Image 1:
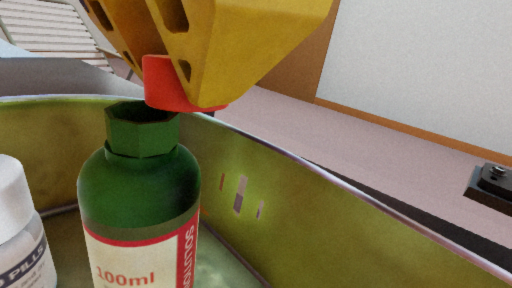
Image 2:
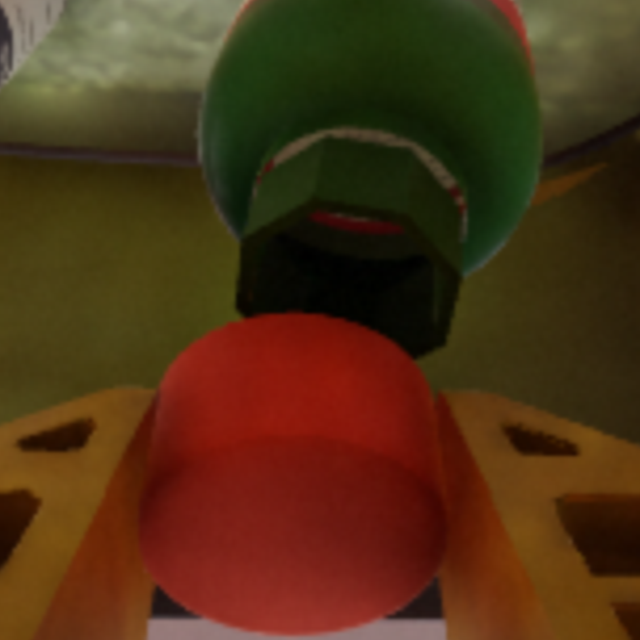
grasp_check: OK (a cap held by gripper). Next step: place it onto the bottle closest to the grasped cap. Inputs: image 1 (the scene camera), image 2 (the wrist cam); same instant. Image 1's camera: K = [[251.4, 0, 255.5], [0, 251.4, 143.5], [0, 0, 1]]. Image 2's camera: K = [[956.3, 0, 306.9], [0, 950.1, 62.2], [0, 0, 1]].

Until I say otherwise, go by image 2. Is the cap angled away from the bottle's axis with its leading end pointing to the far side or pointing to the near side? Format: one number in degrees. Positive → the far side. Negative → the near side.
0
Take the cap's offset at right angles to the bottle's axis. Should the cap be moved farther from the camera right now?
No
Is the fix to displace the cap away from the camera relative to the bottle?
No
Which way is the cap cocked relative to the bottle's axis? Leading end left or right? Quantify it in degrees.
Left, 7°
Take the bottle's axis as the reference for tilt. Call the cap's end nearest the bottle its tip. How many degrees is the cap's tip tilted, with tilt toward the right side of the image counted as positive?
-7°
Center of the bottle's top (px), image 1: [143, 110]
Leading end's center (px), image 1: [188, 103]
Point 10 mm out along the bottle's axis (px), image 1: [142, 79]
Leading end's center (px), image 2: [294, 412]
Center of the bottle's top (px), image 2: [343, 293]
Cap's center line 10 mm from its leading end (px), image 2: [293, 501]
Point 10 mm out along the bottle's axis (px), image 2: [333, 372]
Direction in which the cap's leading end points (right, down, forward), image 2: [0.00, -0.48, 0.88]
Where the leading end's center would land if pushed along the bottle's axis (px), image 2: [298, 392]
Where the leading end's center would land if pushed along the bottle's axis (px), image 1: [188, 110]
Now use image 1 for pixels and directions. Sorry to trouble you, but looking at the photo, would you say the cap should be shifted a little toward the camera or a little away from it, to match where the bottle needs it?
toward
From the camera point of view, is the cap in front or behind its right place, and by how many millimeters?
Behind, 2 mm
